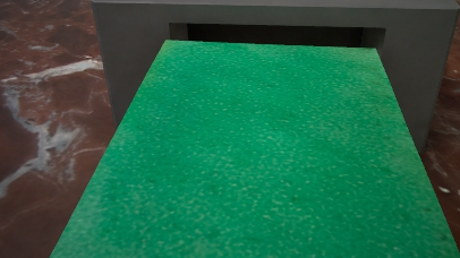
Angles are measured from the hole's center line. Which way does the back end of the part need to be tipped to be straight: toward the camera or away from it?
The back end needs to be tipped away from the camera.
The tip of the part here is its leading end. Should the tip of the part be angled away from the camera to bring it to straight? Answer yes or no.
no
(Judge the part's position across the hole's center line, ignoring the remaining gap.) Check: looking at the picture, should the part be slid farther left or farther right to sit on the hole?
Farther right
